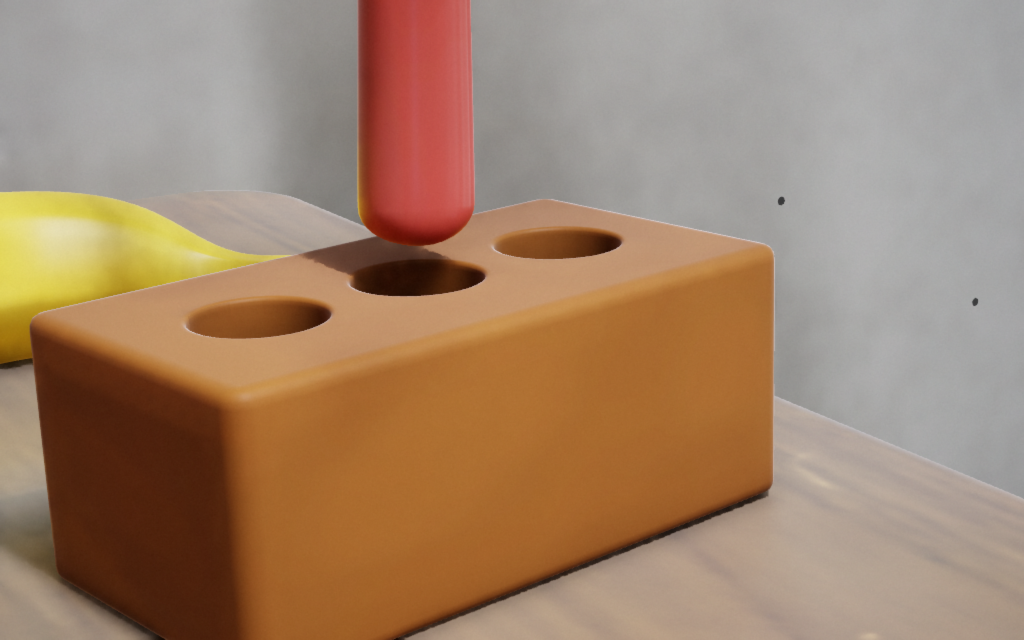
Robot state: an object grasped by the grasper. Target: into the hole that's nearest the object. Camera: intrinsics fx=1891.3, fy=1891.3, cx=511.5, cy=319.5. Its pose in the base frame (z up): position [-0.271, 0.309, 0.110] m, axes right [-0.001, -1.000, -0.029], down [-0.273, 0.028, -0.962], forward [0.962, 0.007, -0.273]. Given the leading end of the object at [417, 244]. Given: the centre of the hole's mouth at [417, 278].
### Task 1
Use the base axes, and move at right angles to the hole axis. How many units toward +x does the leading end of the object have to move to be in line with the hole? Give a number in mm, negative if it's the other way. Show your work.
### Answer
Move to the right ≈ -0.2 mm, along [0.06, -1.00, 0.00]
Move away from the viewer ≈ -3.1 mm, along [1.00, 0.06, 0.00]
x: -0.2 × 0.06 + -3.1 × 1.0 = -3.1 mm
Answer: -3.1
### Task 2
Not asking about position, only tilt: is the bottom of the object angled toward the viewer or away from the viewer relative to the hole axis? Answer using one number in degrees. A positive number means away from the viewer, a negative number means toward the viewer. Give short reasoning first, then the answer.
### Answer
If it were straight, the object would be seen about 77° from end-on
It's seen about 83° from end-on
Its top leans 83 - 77 = 6° away from the viewer, so its bottom points toward the viewer
Answer: -6
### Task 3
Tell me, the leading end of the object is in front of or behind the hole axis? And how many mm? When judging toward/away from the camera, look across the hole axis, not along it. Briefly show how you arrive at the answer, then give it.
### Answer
Bottom at [417, 244], hole at [417, 278]
Gap along the axis ≈ 4.3 mm
Pushed straight in, it lands at [418, 272]
Its miss has a component of 5.2 px away from the viewer
Scale that way ≈ 1.68 px/mm
Offset = 5.2 / 1.68 = 3.1 mm
Answer: 3.1 mm behind
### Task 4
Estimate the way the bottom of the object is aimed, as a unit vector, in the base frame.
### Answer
[-0.11, -0.01, -0.99]
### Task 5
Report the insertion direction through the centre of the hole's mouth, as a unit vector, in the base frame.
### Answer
[0.00, 0.00, -1.00]
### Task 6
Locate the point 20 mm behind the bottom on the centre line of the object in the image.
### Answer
[411, 108]
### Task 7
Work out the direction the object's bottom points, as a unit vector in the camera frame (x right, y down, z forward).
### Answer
[0.03, 0.99, 0.16]
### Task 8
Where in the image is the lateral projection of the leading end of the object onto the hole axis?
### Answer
[415, 249]
